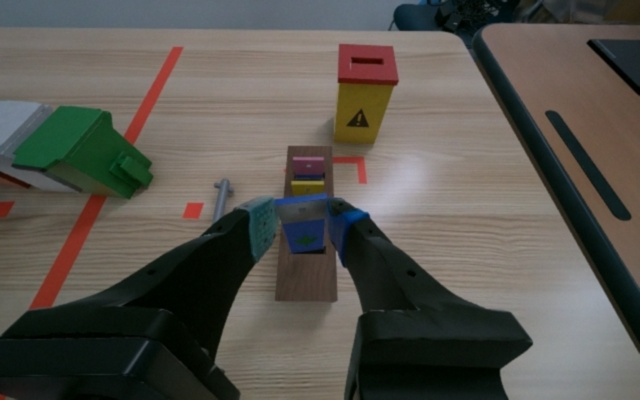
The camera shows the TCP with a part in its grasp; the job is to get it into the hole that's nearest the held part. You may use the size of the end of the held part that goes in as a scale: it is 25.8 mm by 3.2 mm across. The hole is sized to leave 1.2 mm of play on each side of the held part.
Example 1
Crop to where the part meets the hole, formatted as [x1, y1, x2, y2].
[260, 160, 360, 260]
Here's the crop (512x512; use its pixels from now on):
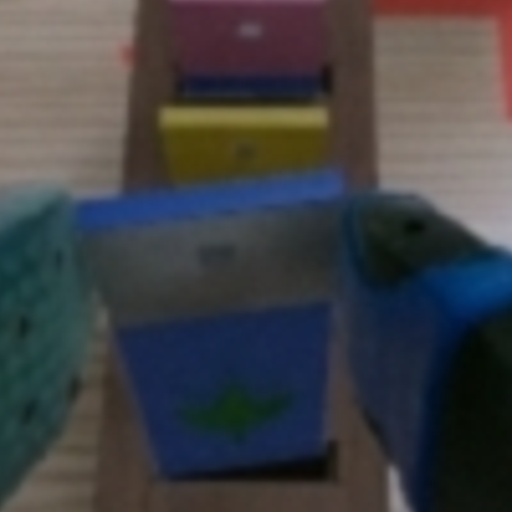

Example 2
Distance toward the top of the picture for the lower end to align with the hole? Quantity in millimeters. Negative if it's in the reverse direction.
-0.3

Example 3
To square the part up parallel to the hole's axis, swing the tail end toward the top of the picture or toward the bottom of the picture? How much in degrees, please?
down, 5 degrees

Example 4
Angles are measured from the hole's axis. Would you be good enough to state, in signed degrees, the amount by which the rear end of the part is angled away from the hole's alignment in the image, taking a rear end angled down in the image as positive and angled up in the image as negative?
-5°

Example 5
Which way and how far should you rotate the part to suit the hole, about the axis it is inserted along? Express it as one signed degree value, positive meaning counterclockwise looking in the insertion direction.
-8°

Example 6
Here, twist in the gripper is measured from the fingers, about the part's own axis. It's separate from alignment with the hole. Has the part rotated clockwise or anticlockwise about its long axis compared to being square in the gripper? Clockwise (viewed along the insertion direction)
anticlockwise

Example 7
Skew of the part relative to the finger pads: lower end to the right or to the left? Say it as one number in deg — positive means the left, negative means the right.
1
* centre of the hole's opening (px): (243, 463)
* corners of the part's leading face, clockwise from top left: (157, 458), (321, 435), (324, 454), (158, 478)
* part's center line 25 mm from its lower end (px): (234, 396)
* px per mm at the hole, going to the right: 6.4
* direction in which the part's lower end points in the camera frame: [-0.01, 0.52, 0.85]

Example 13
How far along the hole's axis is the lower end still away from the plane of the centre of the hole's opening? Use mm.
Unclear when looking along the axis: probably 0 to 8 mm. A side view would help.
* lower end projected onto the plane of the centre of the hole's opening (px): (241, 461)
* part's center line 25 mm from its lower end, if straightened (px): (233, 410)
